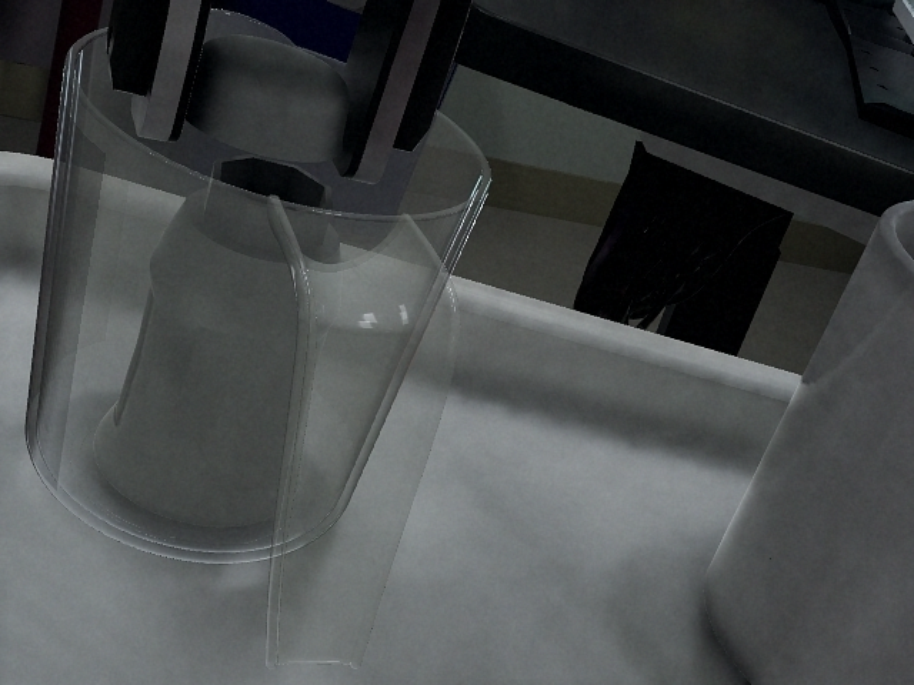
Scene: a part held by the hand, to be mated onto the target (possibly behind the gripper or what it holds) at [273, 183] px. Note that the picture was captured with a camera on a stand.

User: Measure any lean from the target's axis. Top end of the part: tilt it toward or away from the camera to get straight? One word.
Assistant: toward

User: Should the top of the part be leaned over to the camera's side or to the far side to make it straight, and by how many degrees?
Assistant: To the camera's side, 2 degrees.

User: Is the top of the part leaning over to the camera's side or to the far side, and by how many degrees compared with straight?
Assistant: To the far side, 2 degrees.

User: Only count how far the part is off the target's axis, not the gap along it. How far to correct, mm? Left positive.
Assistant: -5.3 mm

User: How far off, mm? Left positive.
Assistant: 5.3 mm

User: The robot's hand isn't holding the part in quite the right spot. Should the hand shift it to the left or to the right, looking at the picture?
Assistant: It should shift it to the right.

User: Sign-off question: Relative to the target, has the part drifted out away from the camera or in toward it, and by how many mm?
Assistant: In toward the camera, 8.7 mm

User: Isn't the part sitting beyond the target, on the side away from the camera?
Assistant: No
